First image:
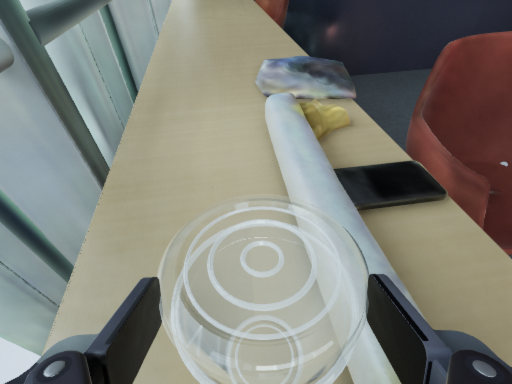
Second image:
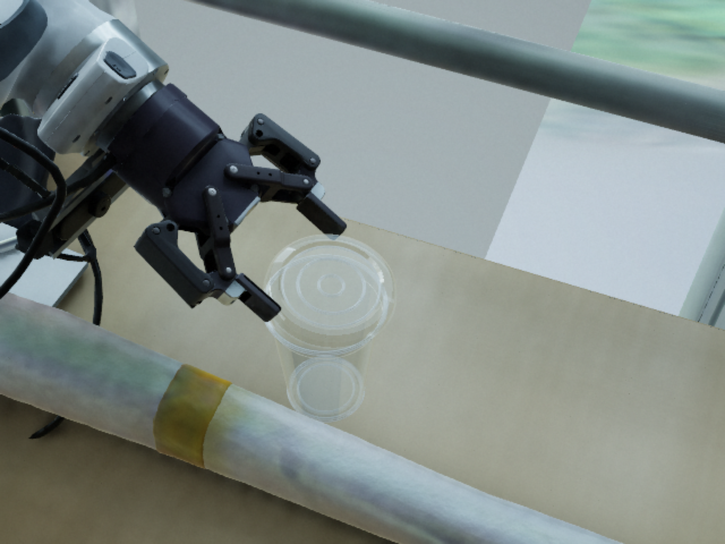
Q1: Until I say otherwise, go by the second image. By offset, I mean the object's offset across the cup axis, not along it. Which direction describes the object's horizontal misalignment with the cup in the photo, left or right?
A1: Right
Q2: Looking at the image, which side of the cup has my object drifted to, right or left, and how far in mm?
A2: Right, 4.2 mm
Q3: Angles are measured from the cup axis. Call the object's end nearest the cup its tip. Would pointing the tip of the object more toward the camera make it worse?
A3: No
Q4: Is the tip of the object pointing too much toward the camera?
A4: No
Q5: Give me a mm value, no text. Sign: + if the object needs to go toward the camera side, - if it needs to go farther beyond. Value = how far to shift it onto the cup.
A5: -1.7
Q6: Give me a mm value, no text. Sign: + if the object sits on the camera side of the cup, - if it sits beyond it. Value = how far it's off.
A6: 1.7
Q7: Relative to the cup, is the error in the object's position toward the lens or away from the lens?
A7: Toward the lens
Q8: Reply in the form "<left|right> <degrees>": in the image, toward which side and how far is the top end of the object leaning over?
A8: right 5
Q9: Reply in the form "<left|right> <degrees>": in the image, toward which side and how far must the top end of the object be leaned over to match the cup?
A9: left 5
